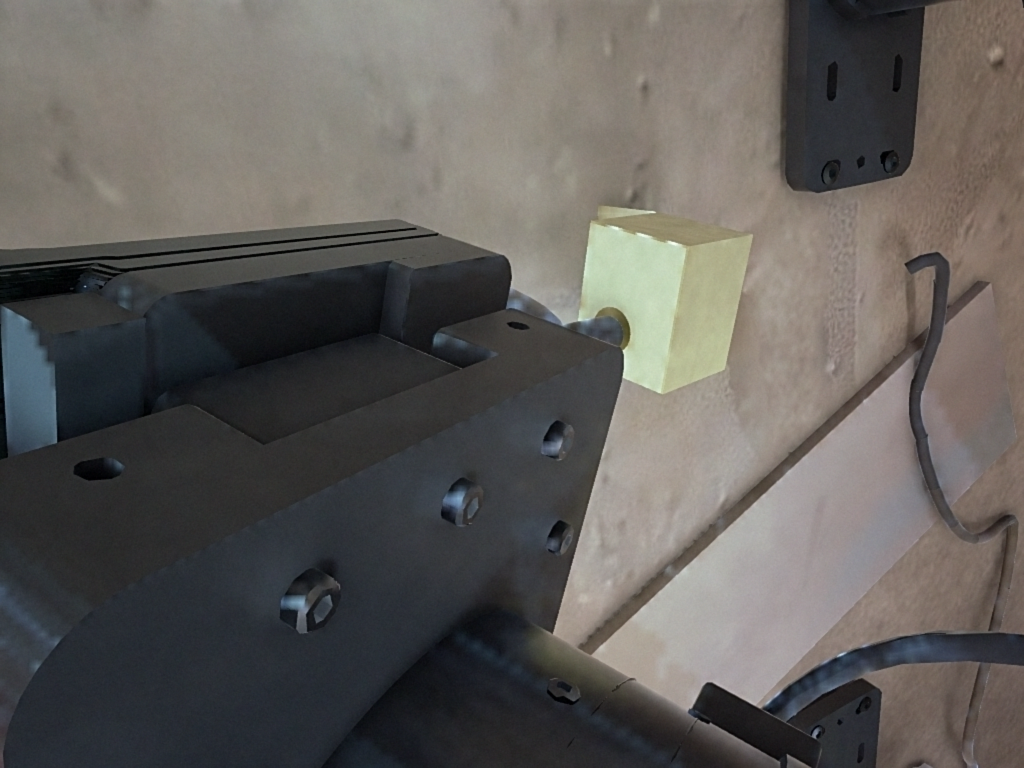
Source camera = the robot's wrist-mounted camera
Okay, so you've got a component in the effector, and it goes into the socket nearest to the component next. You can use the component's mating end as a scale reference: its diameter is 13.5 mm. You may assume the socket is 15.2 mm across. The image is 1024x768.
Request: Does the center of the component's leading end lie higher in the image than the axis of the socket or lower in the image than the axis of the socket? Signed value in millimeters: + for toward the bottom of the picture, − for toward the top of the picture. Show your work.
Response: Leading end at (608, 333), socket at (611, 330)
Gap along the axis ≈ 1.5 mm
Pushed straight in, it lands at (611, 332)
Its miss has a component of 2.2 px toward the bottom of the picture
Scale that way ≈ 3.11 px/mm
Offset = 2.2 / 3.11 = 0.7 mm
Answer: +0.7
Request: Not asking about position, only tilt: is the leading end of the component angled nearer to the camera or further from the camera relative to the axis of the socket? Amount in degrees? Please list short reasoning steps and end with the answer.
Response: If it were straight, the component would be seen about 40° from end-on
It's seen about 31° from end-on
Its back end leans 40 - 31 = 9° nearer to the camera, so its leading end points further from the camera
Answer: 9° further
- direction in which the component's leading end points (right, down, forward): [0.59, -0.22, 0.78]
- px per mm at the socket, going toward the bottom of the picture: 3.1
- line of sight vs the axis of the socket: 40°
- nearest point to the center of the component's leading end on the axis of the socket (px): (608, 331)
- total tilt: 9°
